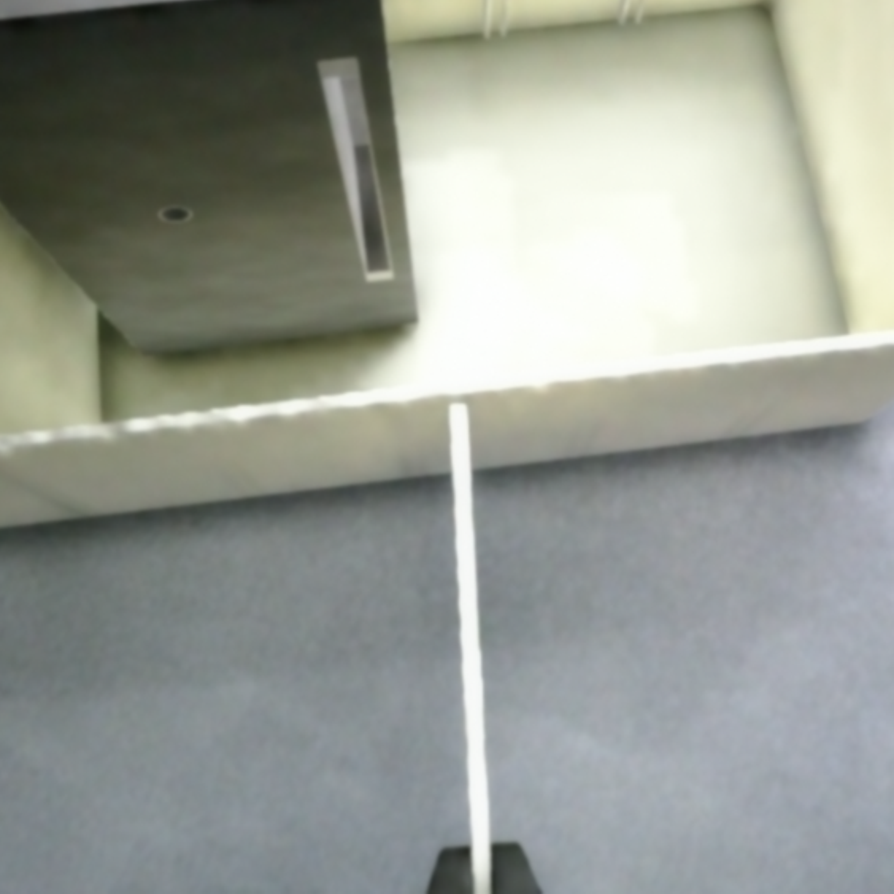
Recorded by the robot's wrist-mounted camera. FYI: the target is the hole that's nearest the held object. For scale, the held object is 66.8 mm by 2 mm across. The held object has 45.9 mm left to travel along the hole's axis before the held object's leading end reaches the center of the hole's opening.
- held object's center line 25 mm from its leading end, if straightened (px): (482, 602)

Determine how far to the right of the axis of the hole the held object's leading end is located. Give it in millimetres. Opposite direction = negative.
11

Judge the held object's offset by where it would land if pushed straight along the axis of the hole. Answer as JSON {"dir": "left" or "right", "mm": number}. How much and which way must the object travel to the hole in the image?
{"dir": "left", "mm": 11}

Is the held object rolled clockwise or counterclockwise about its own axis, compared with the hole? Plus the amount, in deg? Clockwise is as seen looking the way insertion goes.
1 degree counterclockwise
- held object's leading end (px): (461, 443)
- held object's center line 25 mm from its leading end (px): (469, 604)
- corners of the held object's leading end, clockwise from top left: (449, 405), (465, 404), (468, 468), (458, 469)
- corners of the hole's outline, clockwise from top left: (322, 78), (357, 74), (390, 270), (366, 273)

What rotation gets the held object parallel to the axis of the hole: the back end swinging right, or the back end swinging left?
right

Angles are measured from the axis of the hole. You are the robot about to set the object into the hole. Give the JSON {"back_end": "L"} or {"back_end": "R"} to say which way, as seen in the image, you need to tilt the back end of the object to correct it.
{"back_end": "R"}
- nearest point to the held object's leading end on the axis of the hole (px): (392, 452)
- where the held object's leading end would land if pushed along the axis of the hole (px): (426, 183)

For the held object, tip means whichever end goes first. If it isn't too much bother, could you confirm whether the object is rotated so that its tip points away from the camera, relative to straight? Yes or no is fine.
No

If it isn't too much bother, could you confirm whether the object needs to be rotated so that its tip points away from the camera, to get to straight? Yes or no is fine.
Yes
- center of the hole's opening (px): (363, 192)
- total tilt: 7 degrees
